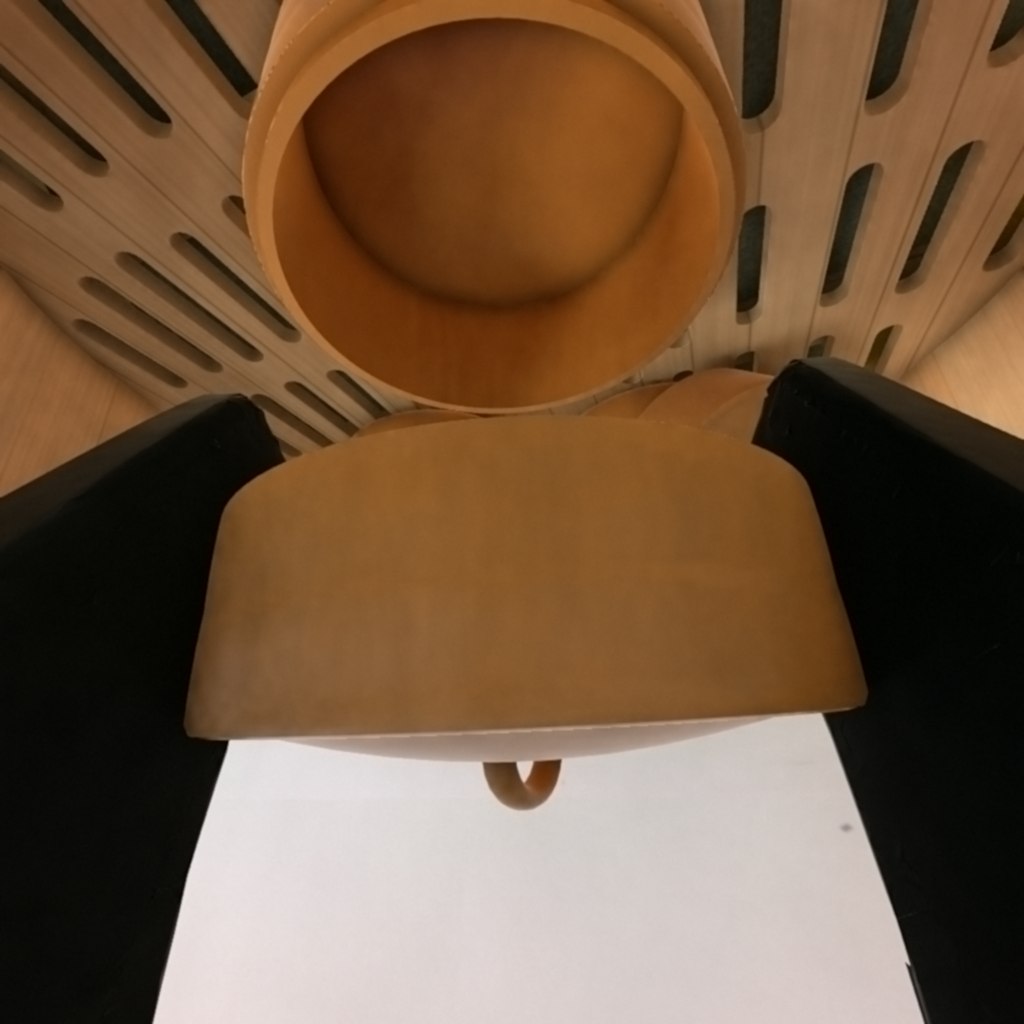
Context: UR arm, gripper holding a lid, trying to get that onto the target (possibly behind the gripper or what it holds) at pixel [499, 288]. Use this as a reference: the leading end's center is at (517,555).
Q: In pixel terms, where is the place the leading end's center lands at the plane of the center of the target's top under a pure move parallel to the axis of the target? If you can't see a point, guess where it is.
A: (507,328)

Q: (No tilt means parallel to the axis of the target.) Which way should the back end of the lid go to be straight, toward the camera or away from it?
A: Toward the camera, by 2°.

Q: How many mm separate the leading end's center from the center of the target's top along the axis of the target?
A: 34.8 mm

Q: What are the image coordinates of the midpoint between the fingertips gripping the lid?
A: (512,457)

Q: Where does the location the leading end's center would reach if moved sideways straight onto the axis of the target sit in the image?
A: (508,534)

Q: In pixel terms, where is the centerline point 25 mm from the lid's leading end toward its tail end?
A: (528,794)

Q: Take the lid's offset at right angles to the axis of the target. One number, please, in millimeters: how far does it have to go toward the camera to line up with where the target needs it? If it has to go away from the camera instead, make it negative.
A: +7.4 mm

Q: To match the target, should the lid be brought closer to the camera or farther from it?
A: Closer

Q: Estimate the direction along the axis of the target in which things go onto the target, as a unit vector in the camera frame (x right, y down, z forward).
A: [-0.04, -0.92, 0.39]

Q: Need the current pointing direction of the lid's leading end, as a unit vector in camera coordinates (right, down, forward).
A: [-0.04, -0.93, 0.36]

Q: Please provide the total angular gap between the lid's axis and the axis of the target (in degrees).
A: 2 degrees
